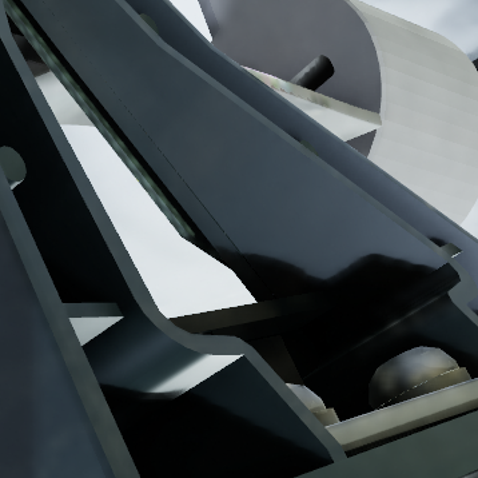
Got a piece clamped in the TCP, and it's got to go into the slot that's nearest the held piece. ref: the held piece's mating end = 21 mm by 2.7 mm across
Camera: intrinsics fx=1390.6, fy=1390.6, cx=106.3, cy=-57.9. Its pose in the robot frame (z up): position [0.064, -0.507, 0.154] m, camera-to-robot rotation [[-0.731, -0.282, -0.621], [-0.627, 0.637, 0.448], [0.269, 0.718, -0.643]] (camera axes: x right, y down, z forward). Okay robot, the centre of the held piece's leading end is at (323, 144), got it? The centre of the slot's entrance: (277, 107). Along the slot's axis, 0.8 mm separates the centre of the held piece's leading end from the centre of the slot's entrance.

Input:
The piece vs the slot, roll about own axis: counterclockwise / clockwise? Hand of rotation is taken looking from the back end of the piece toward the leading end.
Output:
clockwise

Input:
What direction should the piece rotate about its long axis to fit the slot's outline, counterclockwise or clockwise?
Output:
counterclockwise

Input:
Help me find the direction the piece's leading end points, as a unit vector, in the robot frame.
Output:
[-1.00, 0.01, 0.01]

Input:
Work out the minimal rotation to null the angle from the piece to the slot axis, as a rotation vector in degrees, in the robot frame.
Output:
[0, -1, 1]

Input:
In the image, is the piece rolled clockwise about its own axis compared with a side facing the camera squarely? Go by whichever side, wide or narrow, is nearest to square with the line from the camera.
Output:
no

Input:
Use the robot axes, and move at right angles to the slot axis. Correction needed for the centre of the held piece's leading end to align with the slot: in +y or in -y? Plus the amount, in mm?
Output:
+y, 5.0 mm

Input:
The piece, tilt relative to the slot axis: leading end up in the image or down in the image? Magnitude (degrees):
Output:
down, 0.8 degrees

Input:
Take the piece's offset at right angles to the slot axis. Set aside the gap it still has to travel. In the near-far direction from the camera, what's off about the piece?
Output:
It's too near the camera.

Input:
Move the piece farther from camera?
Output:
Yes

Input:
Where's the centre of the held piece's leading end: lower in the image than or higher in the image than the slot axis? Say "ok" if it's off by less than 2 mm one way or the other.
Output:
lower

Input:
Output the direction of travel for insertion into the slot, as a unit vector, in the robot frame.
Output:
[-1.00, 0.00, 0.00]

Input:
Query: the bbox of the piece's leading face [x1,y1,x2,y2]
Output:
[268, 112, 383, 175]

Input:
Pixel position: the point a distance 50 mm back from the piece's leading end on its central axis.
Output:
(56, 57)

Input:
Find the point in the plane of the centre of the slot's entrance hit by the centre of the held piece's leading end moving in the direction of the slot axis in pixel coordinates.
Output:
(327, 145)

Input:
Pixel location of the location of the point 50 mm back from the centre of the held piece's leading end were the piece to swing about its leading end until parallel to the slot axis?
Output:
(55, 63)
